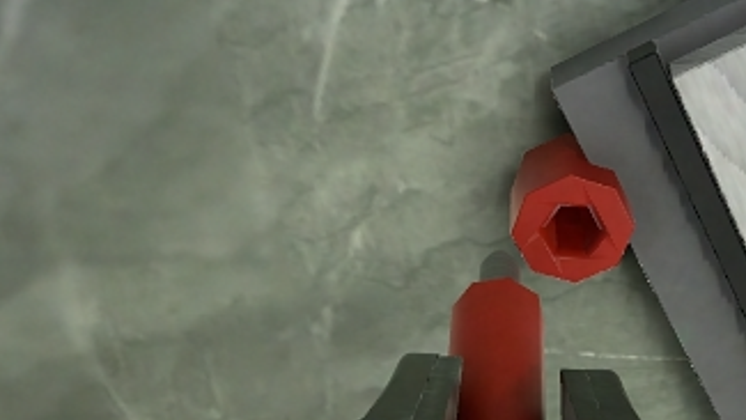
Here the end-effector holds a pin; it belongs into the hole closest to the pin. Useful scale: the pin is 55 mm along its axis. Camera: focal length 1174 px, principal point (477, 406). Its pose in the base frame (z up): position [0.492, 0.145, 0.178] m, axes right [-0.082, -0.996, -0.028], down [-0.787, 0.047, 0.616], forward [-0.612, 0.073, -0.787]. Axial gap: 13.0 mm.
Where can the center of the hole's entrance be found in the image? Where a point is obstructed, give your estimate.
(572, 231)
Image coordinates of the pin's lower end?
(500, 259)
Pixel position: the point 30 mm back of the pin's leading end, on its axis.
(495, 395)
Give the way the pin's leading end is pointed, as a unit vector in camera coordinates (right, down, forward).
[0.03, -0.67, 0.74]
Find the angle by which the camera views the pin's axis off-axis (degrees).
35°
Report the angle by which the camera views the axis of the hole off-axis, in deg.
30°
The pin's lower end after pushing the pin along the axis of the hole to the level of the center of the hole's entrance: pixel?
(501, 215)
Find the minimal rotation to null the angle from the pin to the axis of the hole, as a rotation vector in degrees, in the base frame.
[1, 4, 0]
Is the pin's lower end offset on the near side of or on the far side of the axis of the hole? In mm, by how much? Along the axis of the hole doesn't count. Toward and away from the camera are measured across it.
near side, 3.1 mm
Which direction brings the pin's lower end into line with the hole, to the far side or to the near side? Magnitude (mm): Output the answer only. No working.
far side, 3.1 mm
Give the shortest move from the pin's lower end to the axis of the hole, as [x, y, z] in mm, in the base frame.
[-3.5, -10.9, 0.0]
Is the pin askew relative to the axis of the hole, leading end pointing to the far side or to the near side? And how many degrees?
near side, 4°
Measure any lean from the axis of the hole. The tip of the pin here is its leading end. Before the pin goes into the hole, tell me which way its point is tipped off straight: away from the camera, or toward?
Toward
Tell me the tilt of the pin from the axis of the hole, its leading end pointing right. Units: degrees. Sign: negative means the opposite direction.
0
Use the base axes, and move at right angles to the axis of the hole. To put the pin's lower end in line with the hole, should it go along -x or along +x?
-x
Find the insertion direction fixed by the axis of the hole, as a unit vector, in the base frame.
[0.00, 0.00, -1.00]
